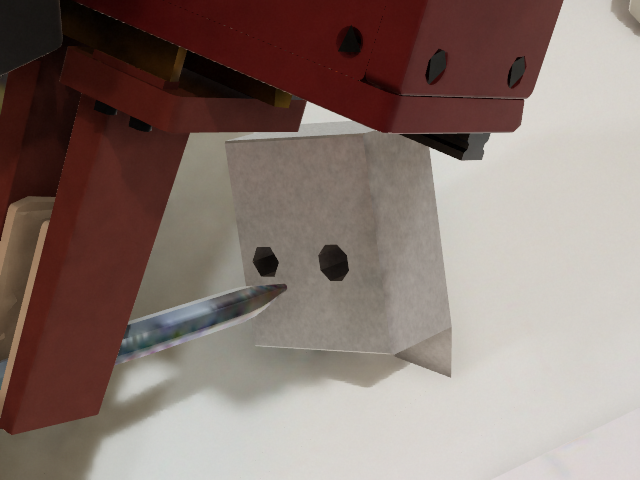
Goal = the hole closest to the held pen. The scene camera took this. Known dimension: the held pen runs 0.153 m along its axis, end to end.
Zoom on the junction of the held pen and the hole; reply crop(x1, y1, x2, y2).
crop(170, 130, 380, 340)
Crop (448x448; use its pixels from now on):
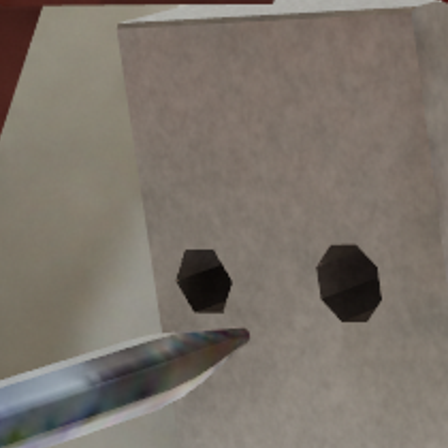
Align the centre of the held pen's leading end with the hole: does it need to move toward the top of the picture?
Yes
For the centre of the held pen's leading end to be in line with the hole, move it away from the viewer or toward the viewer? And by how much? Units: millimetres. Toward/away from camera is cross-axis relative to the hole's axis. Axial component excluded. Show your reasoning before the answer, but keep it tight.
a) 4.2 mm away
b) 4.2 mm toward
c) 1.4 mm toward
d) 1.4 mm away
Leading end at (246, 334), hole at (348, 283)
Gap along the axis ≈ 14.2 mm
Pushed straight in, it lands at (325, 303)
Its miss has a component of 28.5 px away from the viewer
Scale that way ≈ 6.82 px/mm
Offset = 28.5 / 6.82 = 4.2 mm
Final answer: b
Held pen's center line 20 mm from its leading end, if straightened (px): (125, 381)
